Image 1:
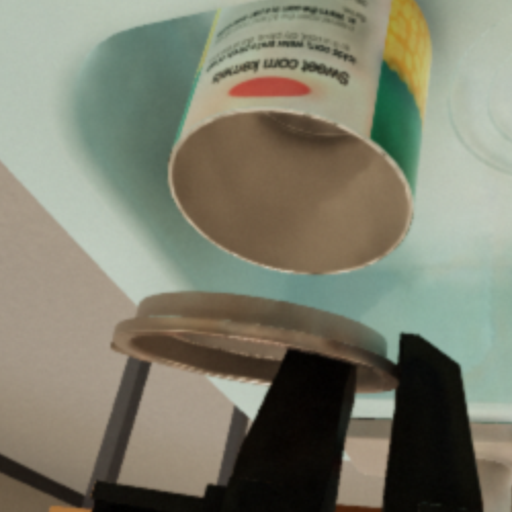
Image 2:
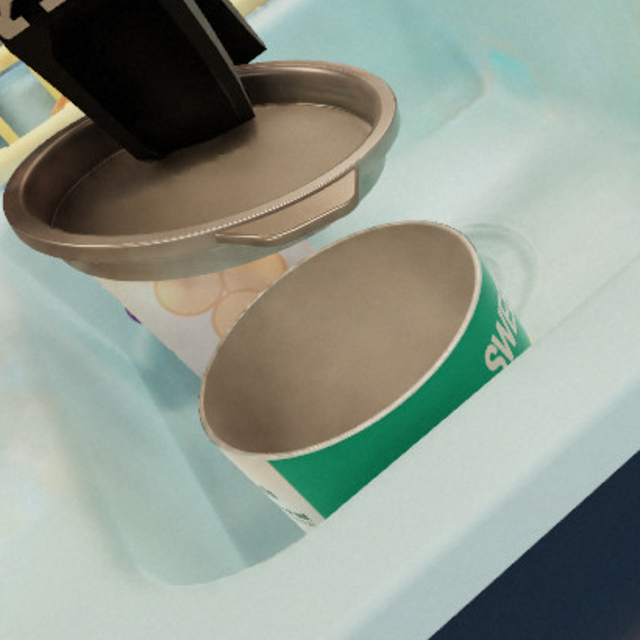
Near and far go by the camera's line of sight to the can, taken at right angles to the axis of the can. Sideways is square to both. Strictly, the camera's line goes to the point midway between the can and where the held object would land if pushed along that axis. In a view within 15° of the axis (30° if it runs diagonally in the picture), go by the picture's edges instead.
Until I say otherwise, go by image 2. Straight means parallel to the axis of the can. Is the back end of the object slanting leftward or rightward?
It slants rightward.
